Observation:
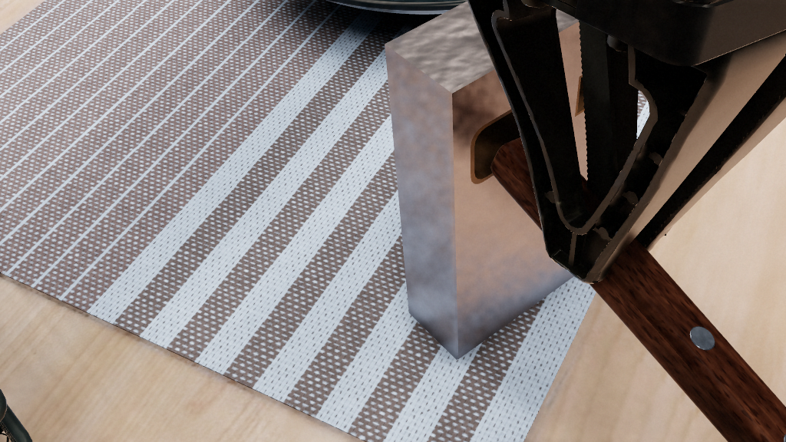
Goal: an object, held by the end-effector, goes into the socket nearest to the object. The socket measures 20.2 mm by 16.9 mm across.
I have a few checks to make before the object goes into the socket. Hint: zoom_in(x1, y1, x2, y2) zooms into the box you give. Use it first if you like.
zoom_in(420, 80, 680, 340)
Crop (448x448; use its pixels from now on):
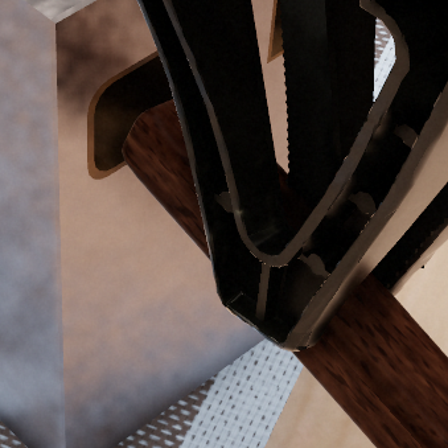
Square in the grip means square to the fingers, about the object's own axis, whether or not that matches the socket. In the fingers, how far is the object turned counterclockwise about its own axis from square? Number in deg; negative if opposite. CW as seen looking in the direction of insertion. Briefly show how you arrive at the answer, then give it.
Across its leading end, its midline runs from [124, 131] to [195, 102]
Square in the fingers, that would run from [124, 131] to [194, 102]
So it's rolled about 0°
Final answer: 0
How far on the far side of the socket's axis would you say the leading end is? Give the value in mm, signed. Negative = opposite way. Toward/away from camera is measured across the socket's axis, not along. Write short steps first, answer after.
Leading end at [160, 117], socket at [146, 105]
Gap along the axis ≈ 4.9 mm
Pushed straight in, it lands at [136, 99]
Its miss has a component of 11.8 px towards the camera
Scale that way ≈ 3.7 px/mm
Offset = 11.8 / 3.7 = 3.2 mm
Final answer: -3.2
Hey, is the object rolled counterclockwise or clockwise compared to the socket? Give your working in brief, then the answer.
Across its leading end, its midline runs from [124, 131] to [195, 102]
Matched to the socket, that would run from [121, 138] to [197, 96]
So it's rolled about 12° clockwise
Final answer: Clockwise
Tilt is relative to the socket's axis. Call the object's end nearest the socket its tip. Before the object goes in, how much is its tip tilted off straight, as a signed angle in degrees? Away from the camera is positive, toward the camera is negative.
-10°
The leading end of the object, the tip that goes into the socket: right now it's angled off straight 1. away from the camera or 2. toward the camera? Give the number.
2
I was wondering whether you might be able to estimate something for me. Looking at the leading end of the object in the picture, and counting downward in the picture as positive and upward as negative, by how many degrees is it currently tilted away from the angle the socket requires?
-11°
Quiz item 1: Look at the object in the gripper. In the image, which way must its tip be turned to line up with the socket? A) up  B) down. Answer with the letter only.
B
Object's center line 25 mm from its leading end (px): [274, 245]
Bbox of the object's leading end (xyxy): [117, 83, 202, 150]
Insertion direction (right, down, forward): [-0.61, -0.55, 0.56]
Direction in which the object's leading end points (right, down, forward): [-0.57, -0.73, 0.38]
